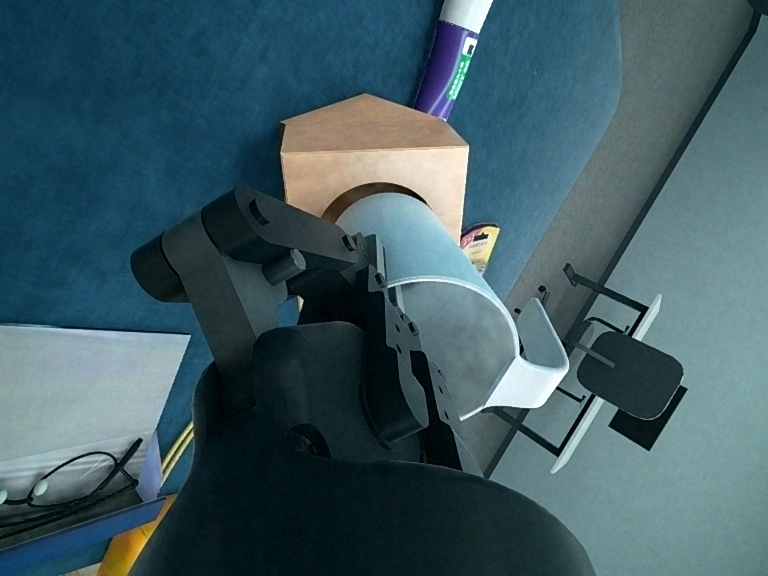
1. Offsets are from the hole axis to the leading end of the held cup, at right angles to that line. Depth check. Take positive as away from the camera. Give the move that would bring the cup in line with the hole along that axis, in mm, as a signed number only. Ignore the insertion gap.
-3.4
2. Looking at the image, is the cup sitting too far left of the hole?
No
